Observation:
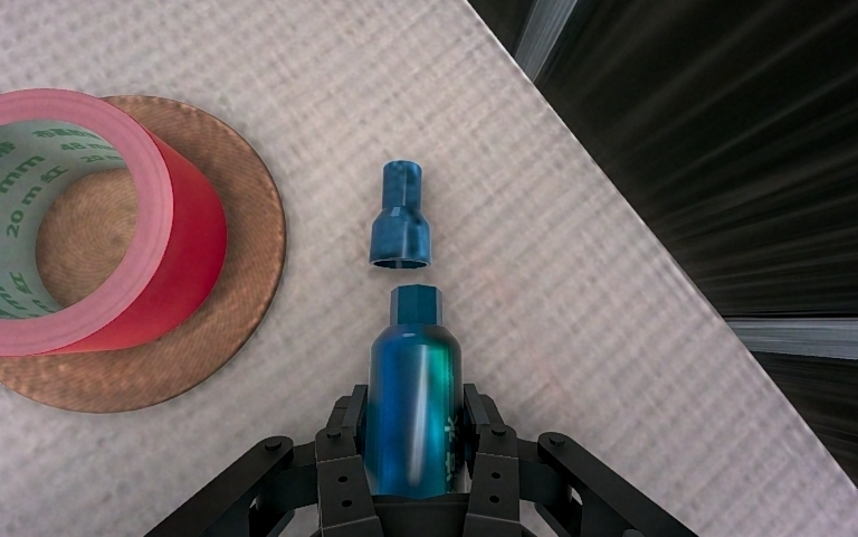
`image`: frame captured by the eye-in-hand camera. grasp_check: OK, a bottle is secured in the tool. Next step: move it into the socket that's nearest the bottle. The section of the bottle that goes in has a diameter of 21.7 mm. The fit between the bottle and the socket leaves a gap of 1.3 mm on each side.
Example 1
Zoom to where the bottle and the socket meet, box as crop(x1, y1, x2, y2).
crop(270, 230, 530, 490)
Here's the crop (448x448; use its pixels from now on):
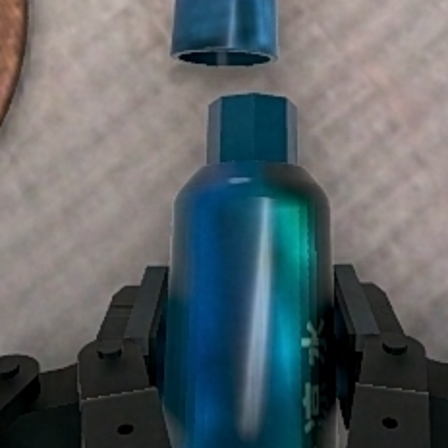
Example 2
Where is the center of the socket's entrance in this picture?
(224, 58)
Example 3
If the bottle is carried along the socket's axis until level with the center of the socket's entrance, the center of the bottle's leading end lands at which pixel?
(253, 59)
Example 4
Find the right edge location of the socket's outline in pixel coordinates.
(271, 59)
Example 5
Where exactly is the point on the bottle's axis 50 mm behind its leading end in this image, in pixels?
(251, 306)
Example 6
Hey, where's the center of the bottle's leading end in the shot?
(252, 106)
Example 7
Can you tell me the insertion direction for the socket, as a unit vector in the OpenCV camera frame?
[0.01, -0.99, 0.15]
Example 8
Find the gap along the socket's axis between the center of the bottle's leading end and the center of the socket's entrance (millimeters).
12.5 mm
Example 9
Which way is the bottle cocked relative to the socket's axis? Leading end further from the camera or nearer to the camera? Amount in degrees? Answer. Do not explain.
further, 12 deg
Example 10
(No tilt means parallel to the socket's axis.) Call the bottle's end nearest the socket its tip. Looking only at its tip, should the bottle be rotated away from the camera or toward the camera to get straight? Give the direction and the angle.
Toward the camera, 12°
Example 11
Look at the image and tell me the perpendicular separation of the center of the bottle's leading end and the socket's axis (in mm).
7.7 mm
